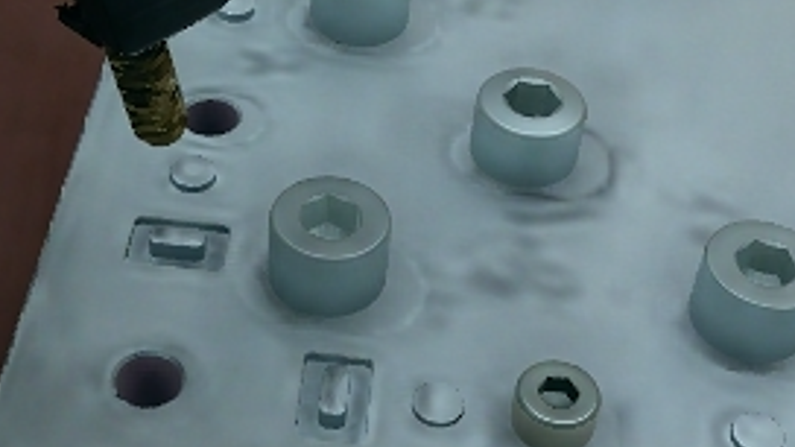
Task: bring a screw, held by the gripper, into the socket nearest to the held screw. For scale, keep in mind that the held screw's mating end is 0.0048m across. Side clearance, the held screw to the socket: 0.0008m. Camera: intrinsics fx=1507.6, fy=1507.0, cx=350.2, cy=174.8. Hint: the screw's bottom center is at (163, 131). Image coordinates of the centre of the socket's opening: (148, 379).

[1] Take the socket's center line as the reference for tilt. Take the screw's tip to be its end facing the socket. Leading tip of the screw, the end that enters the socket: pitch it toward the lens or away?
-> Toward the lens

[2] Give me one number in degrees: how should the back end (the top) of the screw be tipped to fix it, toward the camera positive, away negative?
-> -10°

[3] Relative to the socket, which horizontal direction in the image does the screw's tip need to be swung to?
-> Left

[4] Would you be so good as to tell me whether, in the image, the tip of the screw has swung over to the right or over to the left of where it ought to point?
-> It has swung 10° over to the right.

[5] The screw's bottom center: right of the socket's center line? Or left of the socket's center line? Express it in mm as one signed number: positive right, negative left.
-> 2.2

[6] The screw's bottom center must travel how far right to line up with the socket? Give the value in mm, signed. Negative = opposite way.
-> -2.2

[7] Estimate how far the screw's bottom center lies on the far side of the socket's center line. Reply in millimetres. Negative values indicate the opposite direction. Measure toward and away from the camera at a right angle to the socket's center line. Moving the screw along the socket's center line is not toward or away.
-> 2.5

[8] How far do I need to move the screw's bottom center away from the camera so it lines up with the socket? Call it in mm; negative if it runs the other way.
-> -2.5

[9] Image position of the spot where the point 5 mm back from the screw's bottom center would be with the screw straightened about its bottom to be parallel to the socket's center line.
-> (161, 86)

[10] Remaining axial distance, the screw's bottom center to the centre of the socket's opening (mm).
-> 29.9 mm

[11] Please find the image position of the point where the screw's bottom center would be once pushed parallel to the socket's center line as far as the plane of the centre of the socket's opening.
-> (170, 358)

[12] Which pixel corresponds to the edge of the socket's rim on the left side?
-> (114, 381)
